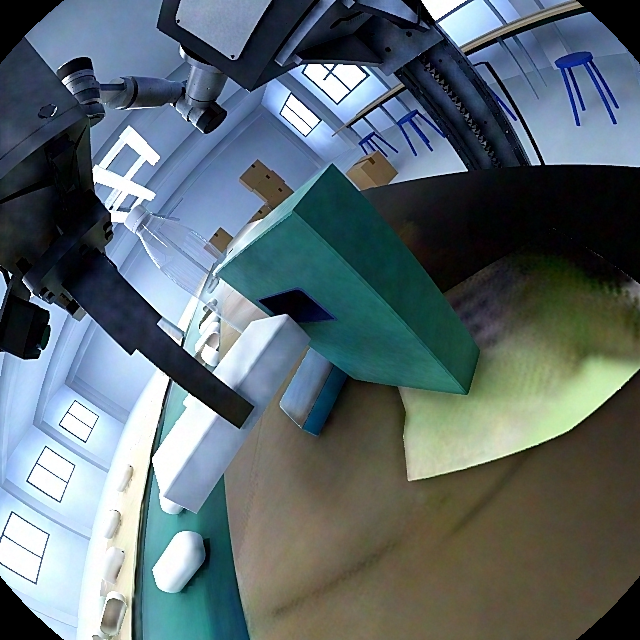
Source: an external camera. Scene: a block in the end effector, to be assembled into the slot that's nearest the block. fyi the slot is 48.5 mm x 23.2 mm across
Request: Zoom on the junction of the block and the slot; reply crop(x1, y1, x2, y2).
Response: crop(50, 210, 380, 540)
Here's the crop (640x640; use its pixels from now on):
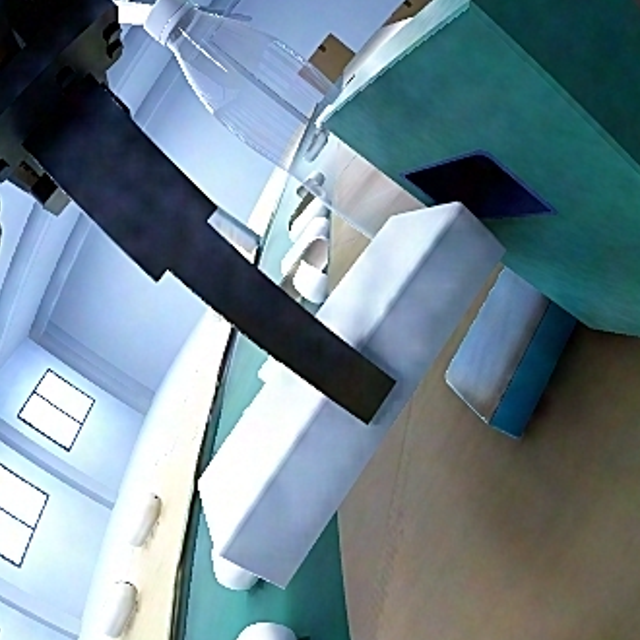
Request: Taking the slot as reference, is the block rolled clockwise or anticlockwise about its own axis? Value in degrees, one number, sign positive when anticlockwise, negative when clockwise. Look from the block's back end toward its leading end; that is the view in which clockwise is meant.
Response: -0.6
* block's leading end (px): (444, 228)
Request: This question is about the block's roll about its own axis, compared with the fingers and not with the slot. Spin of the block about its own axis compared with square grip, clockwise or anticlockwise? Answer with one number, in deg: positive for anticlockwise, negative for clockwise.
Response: -0.2
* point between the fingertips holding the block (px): (345, 383)
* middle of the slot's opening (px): (469, 191)
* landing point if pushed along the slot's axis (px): (458, 205)
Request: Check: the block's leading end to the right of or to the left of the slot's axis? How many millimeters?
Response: left, 0.5 mm
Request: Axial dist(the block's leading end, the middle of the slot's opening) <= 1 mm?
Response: no
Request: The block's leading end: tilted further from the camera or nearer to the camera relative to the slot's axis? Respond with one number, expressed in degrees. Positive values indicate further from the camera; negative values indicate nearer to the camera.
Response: 7.1
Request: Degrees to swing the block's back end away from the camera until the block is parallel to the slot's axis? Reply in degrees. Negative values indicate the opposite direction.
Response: 7.1
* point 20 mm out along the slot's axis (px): (432, 253)
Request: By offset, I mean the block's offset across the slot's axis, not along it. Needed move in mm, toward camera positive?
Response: 15.4 mm
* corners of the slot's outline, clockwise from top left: (403, 175), (482, 152), (551, 211), (459, 219)
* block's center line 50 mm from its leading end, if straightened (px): (357, 378)
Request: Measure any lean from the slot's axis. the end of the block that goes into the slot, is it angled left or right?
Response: right
